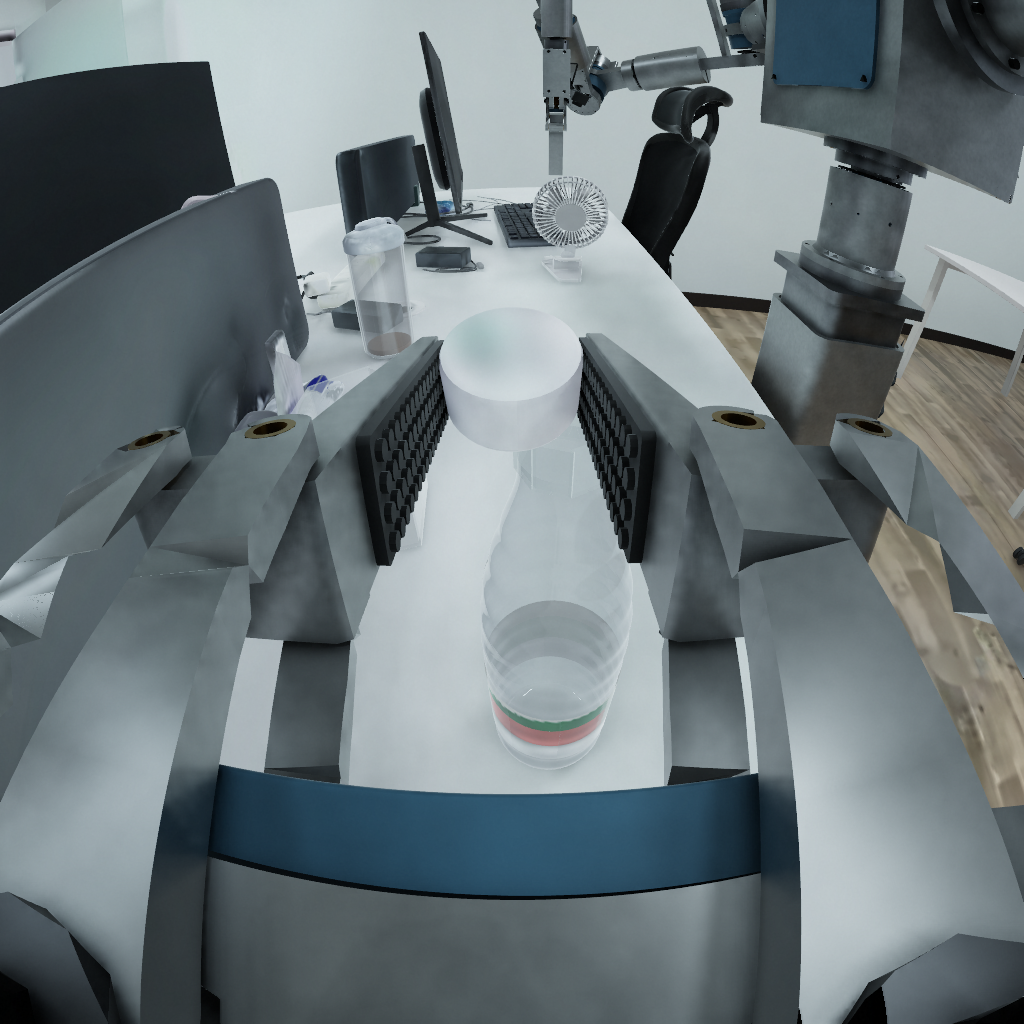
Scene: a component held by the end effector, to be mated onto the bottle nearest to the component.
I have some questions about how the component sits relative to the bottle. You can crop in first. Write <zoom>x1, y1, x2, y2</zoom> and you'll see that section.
<zoom>320, 220, 710, 610</zoom>
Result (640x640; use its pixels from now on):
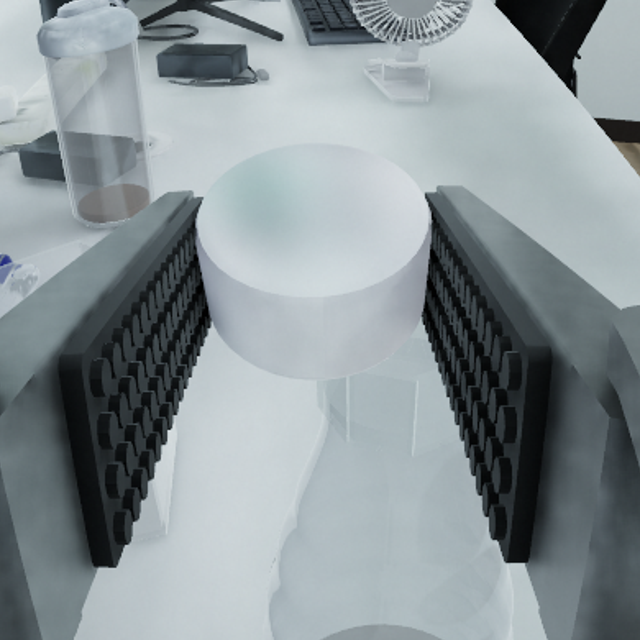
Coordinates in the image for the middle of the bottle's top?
(401, 328)
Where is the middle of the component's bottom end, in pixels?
(316, 300)
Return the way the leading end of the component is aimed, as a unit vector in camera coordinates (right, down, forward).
[0.03, 0.50, 0.87]
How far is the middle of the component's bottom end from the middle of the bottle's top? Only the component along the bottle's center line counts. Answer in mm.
6 mm
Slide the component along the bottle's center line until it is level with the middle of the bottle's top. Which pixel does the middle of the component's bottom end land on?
(317, 330)
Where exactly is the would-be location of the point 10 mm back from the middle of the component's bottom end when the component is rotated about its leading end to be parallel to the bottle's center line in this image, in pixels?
(314, 244)
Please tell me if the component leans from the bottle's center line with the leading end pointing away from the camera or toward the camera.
Away
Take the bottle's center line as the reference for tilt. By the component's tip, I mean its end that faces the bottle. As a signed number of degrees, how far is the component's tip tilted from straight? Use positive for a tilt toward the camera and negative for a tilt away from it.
-16°
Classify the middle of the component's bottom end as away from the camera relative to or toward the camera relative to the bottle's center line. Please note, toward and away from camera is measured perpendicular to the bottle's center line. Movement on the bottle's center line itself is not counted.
Toward
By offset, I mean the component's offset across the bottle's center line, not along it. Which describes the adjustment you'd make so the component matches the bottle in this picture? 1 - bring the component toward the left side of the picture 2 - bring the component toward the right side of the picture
2
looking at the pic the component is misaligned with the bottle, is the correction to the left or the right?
to the right
